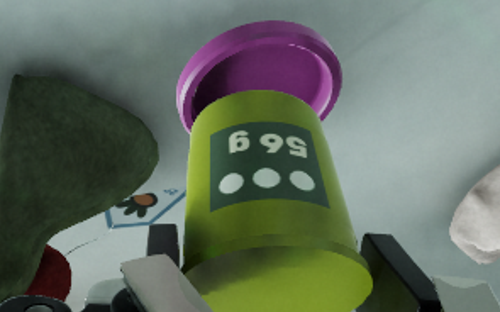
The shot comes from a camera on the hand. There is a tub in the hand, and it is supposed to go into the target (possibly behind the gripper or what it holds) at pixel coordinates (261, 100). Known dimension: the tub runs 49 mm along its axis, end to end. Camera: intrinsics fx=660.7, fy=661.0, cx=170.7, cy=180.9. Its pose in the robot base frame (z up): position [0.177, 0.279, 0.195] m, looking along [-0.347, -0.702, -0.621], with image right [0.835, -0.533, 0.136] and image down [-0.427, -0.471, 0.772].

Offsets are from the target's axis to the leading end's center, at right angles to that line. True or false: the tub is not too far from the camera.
True

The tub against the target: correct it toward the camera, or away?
away

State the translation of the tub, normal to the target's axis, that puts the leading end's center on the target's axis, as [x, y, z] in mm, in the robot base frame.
[3.2, -4.9, 0.0]

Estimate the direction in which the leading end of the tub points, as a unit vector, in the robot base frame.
[0.18, -0.02, -0.98]

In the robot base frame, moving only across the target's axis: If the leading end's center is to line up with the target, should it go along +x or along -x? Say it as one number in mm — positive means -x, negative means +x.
-3

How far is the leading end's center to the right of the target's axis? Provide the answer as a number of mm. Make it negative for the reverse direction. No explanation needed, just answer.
-4
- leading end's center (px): (255, 132)
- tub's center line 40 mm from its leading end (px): (263, 257)
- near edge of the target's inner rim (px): (246, 49)
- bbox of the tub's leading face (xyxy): [190, 87, 321, 170]
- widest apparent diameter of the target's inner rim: 142 px
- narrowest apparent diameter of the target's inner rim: 96 px
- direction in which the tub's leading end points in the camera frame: [0.02, -0.83, 0.56]
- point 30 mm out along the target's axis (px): (285, 177)
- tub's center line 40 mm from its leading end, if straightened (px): (290, 250)
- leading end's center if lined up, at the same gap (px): (272, 136)
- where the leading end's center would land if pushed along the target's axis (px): (244, 96)
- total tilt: 10°
